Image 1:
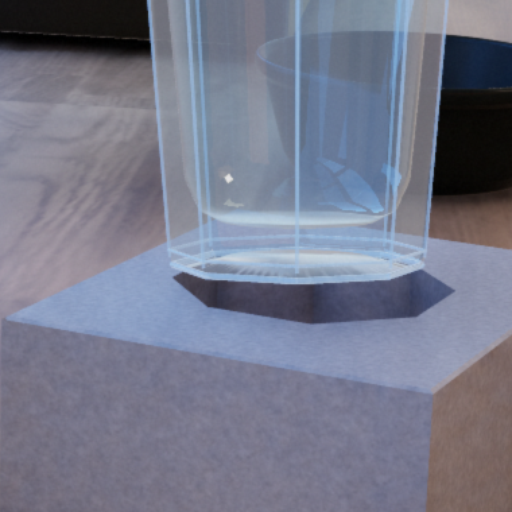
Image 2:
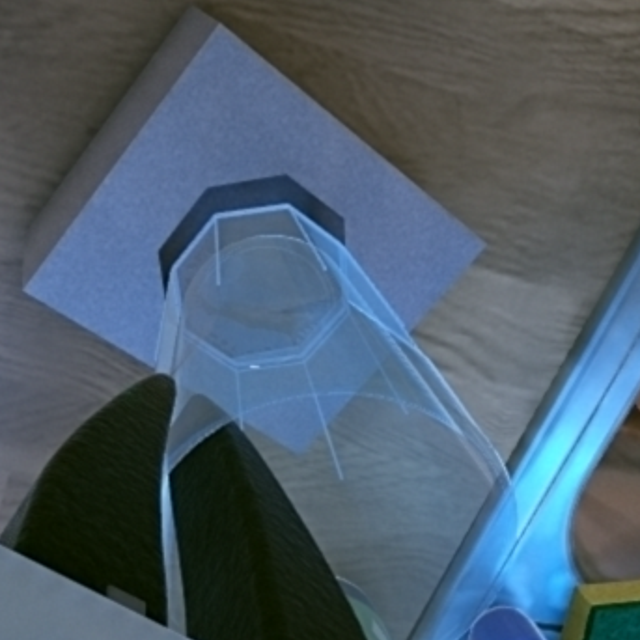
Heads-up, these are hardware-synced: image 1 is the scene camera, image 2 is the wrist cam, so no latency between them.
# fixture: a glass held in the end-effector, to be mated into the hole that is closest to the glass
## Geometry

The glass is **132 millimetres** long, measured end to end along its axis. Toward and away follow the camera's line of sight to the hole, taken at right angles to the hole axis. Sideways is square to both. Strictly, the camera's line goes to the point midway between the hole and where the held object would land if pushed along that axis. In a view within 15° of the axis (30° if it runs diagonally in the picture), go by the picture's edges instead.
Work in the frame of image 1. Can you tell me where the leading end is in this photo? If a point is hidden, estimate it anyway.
(297, 269)
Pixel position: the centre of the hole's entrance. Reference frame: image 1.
(313, 284)
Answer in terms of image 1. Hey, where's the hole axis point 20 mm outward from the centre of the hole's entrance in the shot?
(317, 204)
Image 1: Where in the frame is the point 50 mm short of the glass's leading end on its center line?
(298, 62)
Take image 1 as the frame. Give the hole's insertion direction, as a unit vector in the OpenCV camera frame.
[-0.05, 0.96, 0.27]
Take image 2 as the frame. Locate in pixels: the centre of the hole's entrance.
(255, 270)
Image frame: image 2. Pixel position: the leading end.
(260, 287)
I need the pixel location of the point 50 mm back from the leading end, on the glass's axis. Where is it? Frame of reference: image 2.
(278, 358)
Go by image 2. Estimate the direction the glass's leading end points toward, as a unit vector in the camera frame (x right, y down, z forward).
[-0.05, -0.43, 0.90]
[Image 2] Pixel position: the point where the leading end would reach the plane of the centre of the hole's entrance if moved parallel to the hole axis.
(257, 282)
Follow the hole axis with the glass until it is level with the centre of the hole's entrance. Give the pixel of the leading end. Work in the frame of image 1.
(296, 285)
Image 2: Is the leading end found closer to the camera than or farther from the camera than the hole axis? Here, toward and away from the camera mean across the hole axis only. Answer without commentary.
Farther
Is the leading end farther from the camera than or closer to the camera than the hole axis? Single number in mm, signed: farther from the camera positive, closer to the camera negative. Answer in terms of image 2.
4.4
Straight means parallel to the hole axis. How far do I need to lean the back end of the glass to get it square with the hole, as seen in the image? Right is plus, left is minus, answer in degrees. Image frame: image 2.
7°
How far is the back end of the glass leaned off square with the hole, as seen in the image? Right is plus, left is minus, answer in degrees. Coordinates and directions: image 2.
-7°
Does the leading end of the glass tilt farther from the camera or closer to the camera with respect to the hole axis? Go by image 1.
Closer
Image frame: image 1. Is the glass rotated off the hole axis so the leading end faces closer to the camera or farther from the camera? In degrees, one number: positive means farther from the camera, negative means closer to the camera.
-7
